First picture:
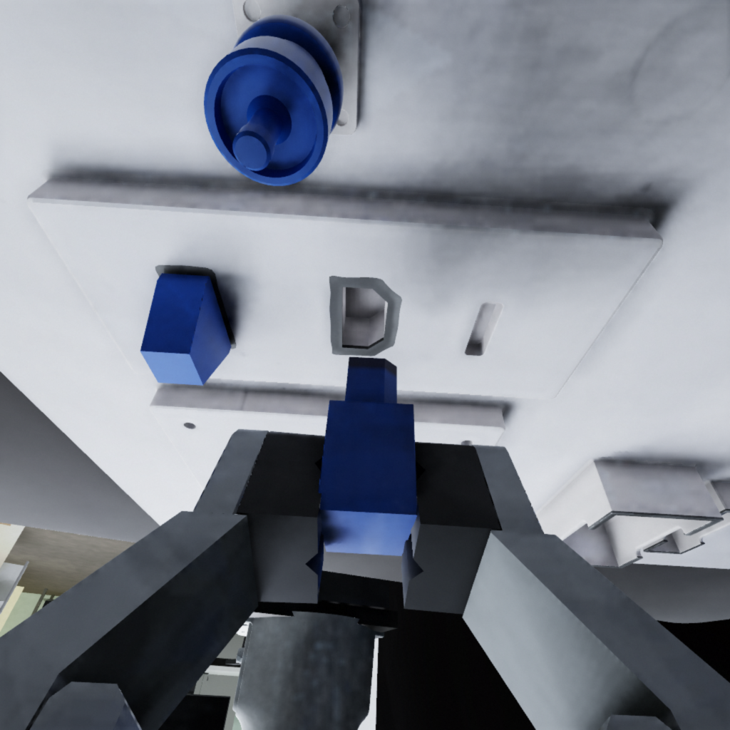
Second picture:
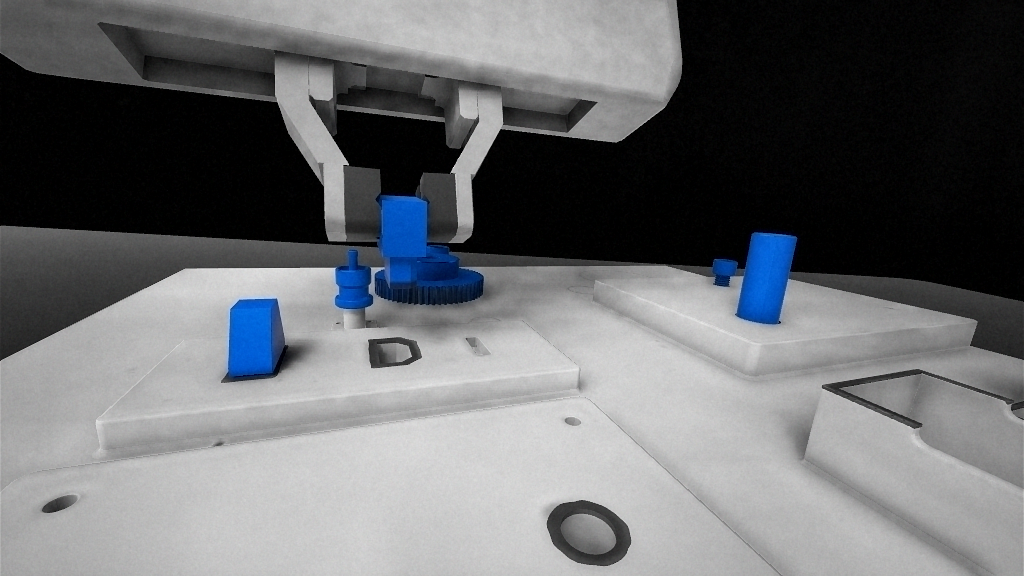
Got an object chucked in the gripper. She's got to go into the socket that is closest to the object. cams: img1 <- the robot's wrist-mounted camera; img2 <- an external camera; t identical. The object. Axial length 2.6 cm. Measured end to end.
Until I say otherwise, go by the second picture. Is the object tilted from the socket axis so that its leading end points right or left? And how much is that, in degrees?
left, 0.1 degrees
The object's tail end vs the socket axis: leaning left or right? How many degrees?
right, 0.1 degrees
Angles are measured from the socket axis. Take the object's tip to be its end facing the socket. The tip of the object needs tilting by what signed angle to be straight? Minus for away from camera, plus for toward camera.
+2.4°
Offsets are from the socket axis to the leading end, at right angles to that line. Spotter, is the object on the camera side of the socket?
No
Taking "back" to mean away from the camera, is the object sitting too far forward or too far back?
too far back
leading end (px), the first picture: [371, 386]
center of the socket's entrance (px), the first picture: [363, 321]
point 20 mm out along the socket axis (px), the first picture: [359, 392]
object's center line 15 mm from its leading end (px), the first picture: [368, 463]
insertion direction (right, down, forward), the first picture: [0.04, -0.76, 0.65]
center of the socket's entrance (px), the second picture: [394, 350]
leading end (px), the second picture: [400, 281]
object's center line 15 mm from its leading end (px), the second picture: [400, 234]
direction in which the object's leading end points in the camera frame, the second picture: [-0.07, 0.96, 0.27]
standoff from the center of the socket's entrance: 22 mm
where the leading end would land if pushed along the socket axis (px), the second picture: [400, 345]
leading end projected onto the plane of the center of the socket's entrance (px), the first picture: [375, 308]
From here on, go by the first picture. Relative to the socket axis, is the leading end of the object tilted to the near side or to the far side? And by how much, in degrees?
near side, 2.4 degrees
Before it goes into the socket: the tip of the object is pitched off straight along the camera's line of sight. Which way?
Toward the lens
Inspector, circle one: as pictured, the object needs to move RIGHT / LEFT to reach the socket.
Left
